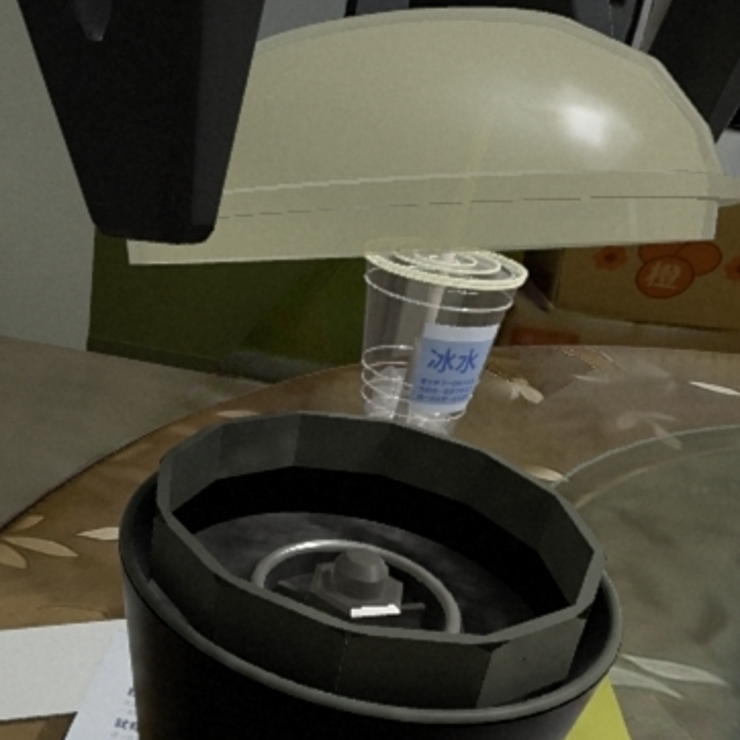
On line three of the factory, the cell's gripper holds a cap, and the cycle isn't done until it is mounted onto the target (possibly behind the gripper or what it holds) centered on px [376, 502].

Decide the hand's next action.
Swing the cap's rear end 12° right and 13° toward the camera, pivoting on its leading end. Move the cap 2.6 mm right and 3.5 mm away from the camera. Then push it straight on.
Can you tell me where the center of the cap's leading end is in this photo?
(404, 253)
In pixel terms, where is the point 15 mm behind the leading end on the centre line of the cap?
(403, 93)
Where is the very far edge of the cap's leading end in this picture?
(417, 254)
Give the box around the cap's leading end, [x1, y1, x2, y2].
[128, 238, 713, 264]
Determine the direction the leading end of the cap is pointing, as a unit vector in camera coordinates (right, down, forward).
[0.04, 0.98, 0.18]
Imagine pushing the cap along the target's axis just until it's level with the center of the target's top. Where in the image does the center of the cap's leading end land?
(351, 511)
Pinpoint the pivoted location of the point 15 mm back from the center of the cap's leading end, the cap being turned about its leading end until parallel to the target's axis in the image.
(437, 92)
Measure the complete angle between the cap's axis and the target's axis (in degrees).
17
